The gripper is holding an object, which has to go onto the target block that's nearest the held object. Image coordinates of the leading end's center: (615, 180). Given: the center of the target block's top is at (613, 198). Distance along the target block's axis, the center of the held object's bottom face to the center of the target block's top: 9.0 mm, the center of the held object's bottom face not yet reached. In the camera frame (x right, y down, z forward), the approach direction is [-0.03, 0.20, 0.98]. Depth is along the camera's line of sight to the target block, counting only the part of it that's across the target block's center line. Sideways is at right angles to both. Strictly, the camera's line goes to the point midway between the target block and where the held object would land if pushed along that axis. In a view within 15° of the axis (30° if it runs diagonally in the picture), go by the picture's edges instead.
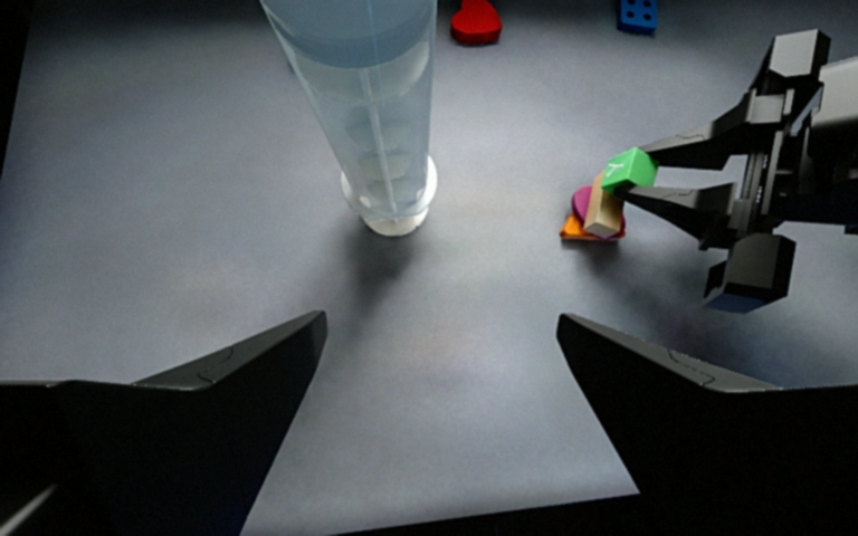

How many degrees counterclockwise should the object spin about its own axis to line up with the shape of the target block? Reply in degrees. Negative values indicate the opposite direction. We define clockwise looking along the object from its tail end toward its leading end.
2
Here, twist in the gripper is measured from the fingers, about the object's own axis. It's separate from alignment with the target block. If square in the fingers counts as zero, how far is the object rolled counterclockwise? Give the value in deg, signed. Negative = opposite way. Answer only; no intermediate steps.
-2
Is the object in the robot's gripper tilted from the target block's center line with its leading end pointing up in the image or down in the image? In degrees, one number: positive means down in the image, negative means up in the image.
-17
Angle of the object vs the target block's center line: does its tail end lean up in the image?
No
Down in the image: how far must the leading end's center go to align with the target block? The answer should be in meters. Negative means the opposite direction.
0.0124
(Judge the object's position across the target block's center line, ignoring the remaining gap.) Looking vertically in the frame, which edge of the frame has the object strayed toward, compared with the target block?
The top edge
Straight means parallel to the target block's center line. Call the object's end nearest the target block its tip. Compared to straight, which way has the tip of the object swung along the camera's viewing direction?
Toward the camera
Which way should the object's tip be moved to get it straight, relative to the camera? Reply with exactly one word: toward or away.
away
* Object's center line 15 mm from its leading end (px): (631, 175)
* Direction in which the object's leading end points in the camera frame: [-0.28, 0.02, 0.96]
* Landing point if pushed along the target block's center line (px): (609, 185)
